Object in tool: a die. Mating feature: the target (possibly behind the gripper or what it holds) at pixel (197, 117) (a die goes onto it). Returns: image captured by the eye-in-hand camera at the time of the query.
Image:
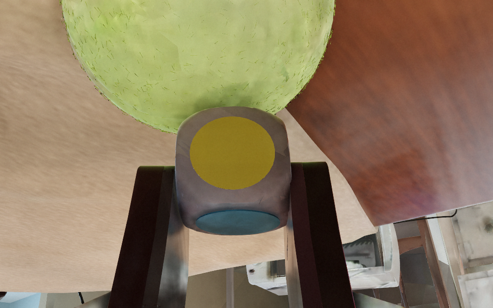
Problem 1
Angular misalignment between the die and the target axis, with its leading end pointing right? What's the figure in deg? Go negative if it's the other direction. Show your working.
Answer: Leading end at [233, 130]
10 mm back along its center line: [233, 175]
If it were straight, that would be at [233, 175]
The difference has a component of 0.0 px left
At about 5.25 px/mm, that's 0.0 / 5.25 = 0.0 mm
Its back end leans asin(0.0 / 10) = 0° that way
Answer: 0
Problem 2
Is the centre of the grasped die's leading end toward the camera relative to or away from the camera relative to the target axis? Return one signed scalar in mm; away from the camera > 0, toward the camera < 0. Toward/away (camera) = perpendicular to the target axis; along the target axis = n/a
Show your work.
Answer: Leading end at [233, 130], target at [197, 117]
Gap along the axis ≈ 5.9 mm
Pushed straight on, it lands at [232, 105]
Its miss has a component of 12.0 px toward the camera
Scale that way ≈ 2.61 px/mm
Offset = 12.0 / 2.61 = 4.6 mm
Answer: -4.6
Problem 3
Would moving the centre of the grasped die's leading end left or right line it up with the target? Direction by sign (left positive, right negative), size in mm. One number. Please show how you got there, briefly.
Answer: Leading end at [233, 130], target at [197, 117]
Gap along the axis ≈ 5.9 mm
Pushed straight on, it lands at [232, 105]
Its miss has a component of 34.7 px right
Scale that way ≈ 4.76 px/mm
Offset = 34.7 / 4.76 = 7.3 mm
Answer: 7.3
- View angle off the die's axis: 60°
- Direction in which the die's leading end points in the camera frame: [-0.03, -0.89, 0.45]
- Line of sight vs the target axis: 58°
